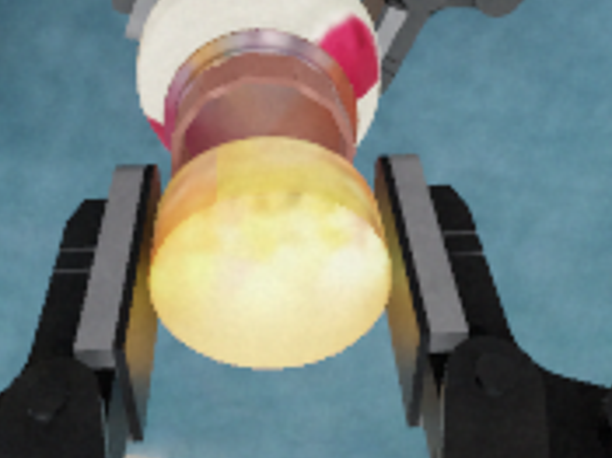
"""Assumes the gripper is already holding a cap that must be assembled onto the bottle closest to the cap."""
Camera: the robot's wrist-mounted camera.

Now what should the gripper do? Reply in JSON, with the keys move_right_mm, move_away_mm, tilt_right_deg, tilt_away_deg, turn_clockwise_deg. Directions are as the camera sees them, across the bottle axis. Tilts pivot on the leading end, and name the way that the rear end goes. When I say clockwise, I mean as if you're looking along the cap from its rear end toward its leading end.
{"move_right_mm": -0.1, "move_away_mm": -9.4, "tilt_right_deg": 1, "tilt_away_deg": -8, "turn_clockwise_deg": 0}
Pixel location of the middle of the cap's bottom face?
[266, 221]
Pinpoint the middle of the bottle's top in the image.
[263, 161]
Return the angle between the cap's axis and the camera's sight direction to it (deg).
41
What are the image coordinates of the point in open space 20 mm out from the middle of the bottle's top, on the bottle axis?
[266, 224]
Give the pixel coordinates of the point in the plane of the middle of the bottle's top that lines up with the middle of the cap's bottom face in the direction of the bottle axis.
[266, 208]
